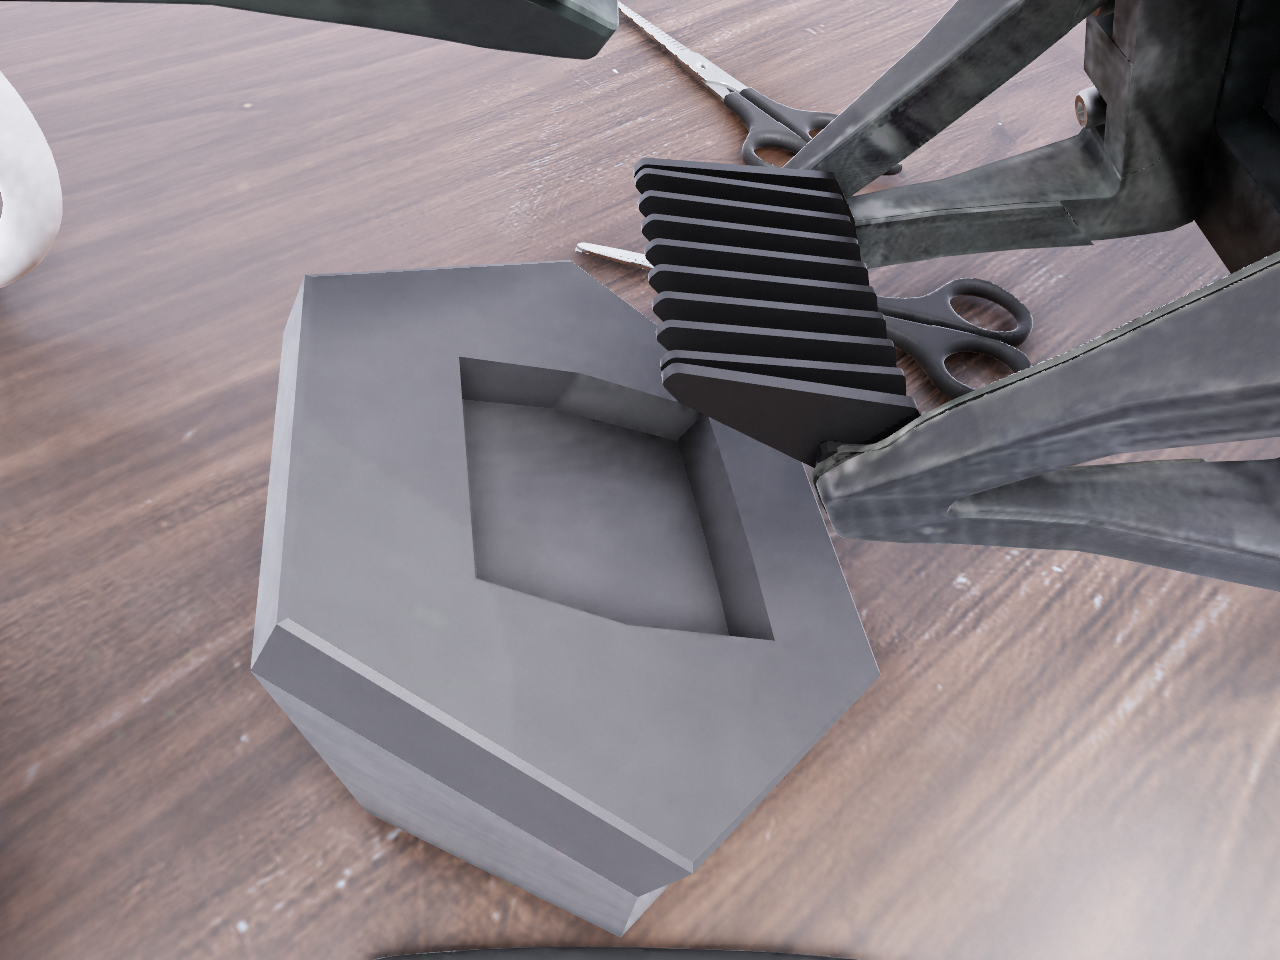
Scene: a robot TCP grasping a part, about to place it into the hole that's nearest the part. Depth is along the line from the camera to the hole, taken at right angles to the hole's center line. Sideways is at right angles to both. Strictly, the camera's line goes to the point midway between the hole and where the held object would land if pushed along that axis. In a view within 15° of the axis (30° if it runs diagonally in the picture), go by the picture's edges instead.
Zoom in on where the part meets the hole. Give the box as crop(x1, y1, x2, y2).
crop(350, 0, 1110, 760)
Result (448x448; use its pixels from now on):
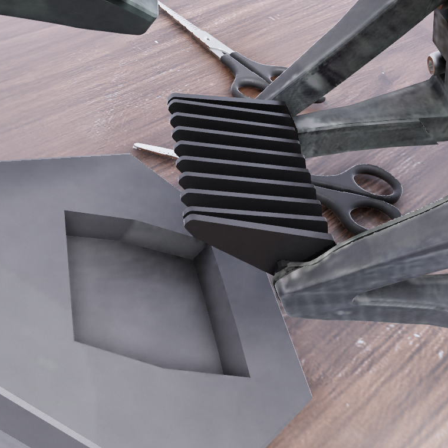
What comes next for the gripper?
Swing the part's back end 9° to the left, pivoting on its leading end. Turn it 3° anticlockwise, as seen from its back end. Shift the part 2.1 mm to the left and 4.4 mm toward the viewer. Then slide it straight in.
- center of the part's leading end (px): [246, 206]
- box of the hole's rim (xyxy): [63, 198, 252, 377]
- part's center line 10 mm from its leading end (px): [276, 183]
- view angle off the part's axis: 65°
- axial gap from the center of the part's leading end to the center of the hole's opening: 37.4 mm
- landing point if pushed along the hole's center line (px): [169, 286]
